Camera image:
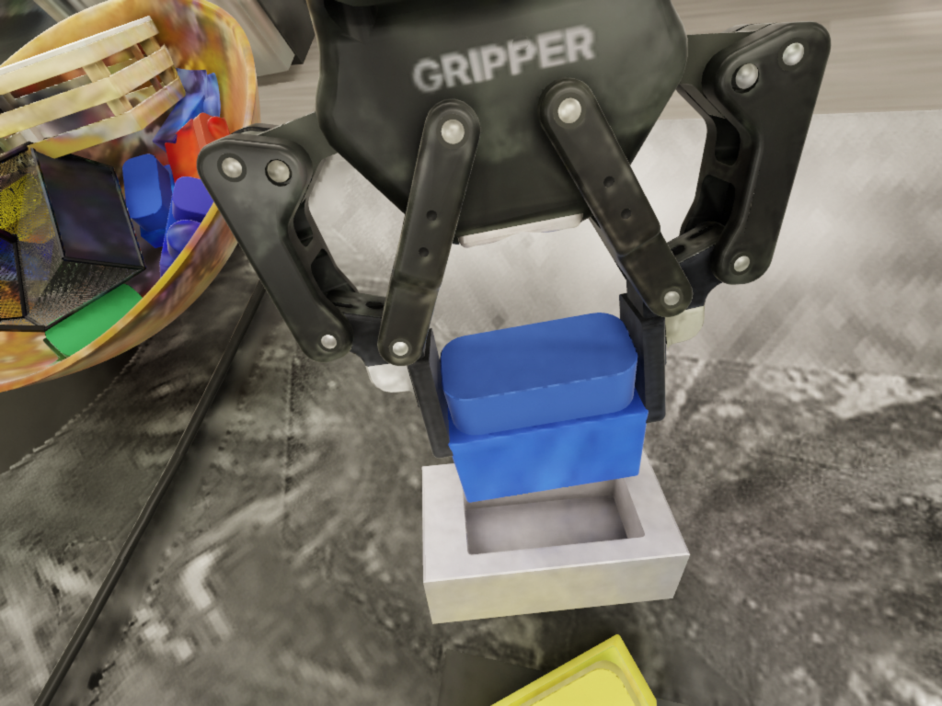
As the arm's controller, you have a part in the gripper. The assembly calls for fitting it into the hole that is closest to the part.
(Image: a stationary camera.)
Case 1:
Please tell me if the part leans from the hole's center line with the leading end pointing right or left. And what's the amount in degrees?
right, 5°
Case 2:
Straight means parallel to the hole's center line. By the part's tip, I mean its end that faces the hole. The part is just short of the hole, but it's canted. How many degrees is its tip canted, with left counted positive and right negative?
-5°
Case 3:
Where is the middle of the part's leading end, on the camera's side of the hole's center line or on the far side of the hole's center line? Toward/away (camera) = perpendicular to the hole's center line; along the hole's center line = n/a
far side
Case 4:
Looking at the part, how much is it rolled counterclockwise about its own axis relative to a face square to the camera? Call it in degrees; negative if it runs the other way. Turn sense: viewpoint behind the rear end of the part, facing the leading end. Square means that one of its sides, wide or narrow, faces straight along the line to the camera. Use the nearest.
6
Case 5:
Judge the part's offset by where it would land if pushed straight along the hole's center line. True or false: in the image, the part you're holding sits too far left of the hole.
True
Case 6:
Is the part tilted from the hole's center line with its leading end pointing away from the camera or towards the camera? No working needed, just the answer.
away
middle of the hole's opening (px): (548, 506)
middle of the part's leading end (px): (544, 452)
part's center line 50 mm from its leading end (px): (535, 366)
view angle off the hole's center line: 35°
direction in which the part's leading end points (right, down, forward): [0.15, 0.68, 0.72]
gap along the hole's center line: 1.87 cm
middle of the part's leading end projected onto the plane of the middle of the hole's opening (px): (543, 483)
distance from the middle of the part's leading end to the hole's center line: 1.10 cm
